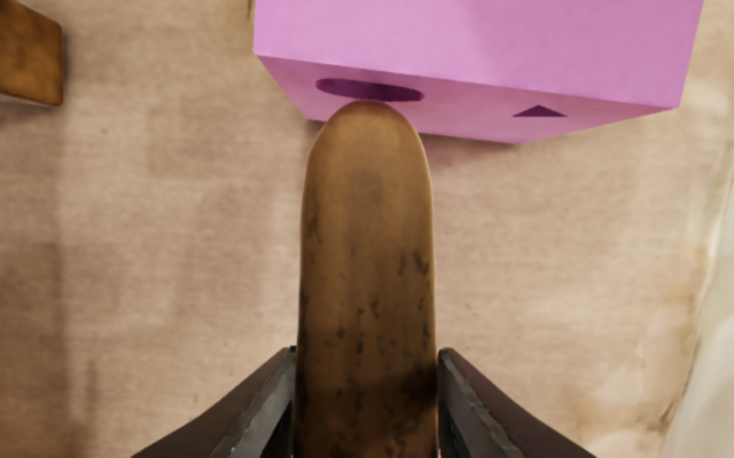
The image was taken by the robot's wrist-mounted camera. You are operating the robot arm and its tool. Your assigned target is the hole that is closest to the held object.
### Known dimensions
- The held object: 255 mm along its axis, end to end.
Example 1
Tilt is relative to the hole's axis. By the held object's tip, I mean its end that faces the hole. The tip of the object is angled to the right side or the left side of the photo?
It is angled to the left side.
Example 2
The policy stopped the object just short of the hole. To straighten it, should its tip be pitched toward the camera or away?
Its tip should be pitched toward the camera.
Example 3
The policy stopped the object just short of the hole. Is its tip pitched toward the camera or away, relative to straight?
Its tip is pitched away from the camera.
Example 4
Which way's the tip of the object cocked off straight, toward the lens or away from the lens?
Away
